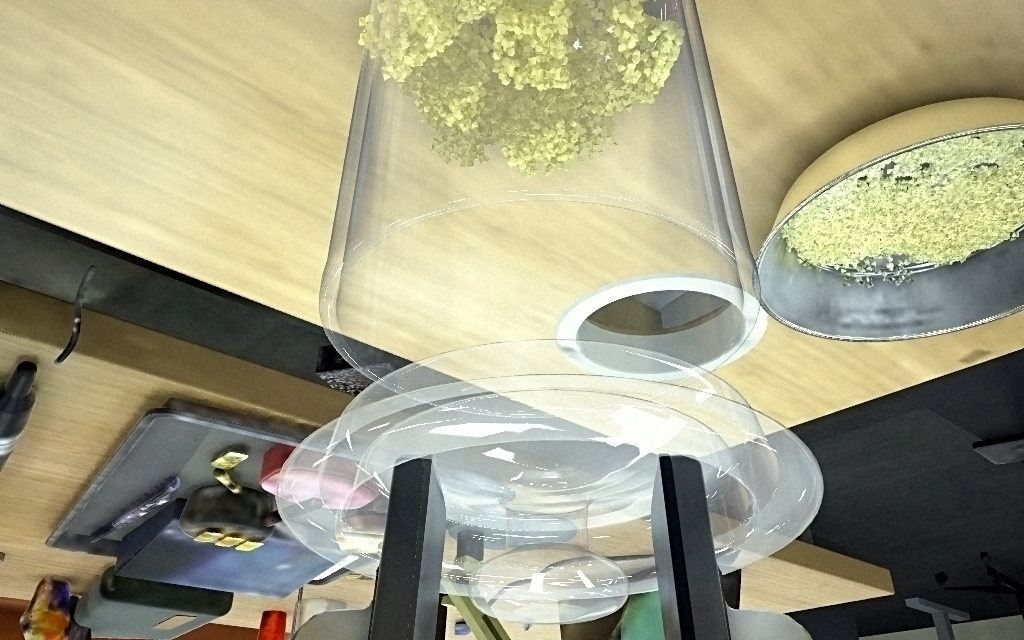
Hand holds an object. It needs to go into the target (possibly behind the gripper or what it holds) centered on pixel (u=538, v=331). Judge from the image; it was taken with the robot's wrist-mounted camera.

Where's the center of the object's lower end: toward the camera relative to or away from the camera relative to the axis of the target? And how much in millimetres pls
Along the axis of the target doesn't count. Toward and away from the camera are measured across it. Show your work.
Leading end at (545, 445), target at (538, 331)
Gap along the axis ≈ 24.7 mm
Pushed straight in, it lands at (542, 328)
Its miss has a component of 2.9 px toward the camera
Scale that way ≈ 2.52 px/mm
Offset = 2.9 / 2.52 = 1.2 mm
=> Toward, 1.2 mm
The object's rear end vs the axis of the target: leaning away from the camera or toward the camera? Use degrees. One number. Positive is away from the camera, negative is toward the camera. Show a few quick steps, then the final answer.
If it were straight, the object would be seen about 68° from end-on
It's seen about 65° from end-on
Its rear end leans 68 - 65 = 3° toward the camera, so its leading end points away from the camera
=> -3
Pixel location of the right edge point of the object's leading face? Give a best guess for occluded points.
(752, 441)
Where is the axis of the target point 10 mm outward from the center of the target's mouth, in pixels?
(539, 376)
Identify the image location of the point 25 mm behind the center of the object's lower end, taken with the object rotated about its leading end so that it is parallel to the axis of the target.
(548, 586)
